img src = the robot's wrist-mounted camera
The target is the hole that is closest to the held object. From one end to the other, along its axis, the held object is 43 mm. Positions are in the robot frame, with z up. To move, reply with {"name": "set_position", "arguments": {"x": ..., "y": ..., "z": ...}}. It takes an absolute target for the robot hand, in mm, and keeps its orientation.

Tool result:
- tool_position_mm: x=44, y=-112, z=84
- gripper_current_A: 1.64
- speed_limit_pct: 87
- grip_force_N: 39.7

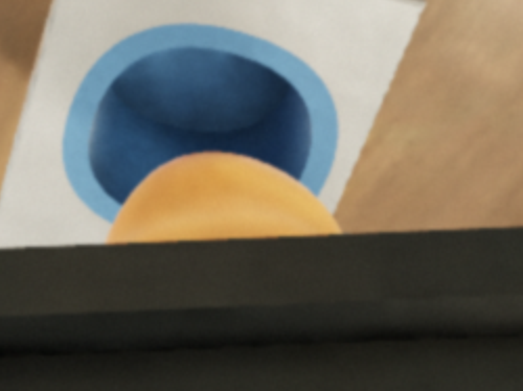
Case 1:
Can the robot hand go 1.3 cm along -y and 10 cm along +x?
{"name": "set_position", "arguments": {"x": 144, "y": -125, "z": 84}}
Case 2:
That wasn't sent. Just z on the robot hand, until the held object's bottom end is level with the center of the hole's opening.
{"name": "set_position", "arguments": {"x": 44, "y": -112, "z": 57}}
